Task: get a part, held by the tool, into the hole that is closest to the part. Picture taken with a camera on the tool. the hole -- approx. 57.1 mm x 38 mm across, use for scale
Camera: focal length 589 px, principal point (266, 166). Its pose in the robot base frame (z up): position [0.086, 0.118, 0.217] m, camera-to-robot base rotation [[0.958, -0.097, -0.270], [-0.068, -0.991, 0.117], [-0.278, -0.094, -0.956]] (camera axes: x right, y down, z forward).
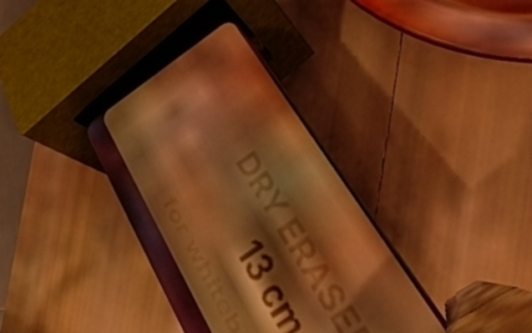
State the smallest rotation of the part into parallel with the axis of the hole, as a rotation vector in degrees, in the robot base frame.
[-6, -3, 2]
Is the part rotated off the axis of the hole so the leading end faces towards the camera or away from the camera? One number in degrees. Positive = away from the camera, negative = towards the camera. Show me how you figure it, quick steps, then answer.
Leading end at (182, 94)
50 mm back along its center line: (259, 225)
If it were straight, that would be at (254, 217)
The difference has a component of 10.9 px away from the camera
At about 1.65 px/mm, that's 10.9 / 1.65 = 6.6 mm
Its tail end leans asin(6.6 / 50) = 8° that way, so its leading end points towards the camera
Answer: -8
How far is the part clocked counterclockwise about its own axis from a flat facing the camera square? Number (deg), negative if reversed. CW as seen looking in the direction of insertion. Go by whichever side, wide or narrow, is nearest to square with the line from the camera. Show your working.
Across its leading end, its midline runs from (116, 142) to (249, 44)
Square to the camera, that would run from (108, 136) to (253, 52)
So it's rolled about 11° counterclockwise
Answer: 11
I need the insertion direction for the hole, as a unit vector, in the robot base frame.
[-0.51, 0.81, -0.29]
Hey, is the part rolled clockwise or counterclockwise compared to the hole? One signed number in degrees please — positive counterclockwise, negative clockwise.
-4
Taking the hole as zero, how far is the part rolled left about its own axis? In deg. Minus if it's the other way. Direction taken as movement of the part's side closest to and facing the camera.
-4
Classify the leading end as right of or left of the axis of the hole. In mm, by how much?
0.5 mm left
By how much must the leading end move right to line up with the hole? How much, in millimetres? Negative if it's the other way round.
0.5
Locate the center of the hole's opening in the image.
(179, 86)
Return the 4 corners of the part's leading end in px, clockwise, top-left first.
(84, 124), (228, 16), (267, 68), (144, 157)
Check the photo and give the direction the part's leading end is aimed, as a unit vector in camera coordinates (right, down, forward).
[-0.49, -0.78, 0.39]
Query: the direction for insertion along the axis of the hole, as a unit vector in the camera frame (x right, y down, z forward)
[-0.46, -0.72, 0.51]
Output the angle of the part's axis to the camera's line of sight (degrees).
57
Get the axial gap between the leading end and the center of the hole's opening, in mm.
3.7
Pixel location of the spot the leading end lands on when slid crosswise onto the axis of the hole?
(183, 94)
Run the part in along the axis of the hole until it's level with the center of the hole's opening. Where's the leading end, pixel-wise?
(177, 86)
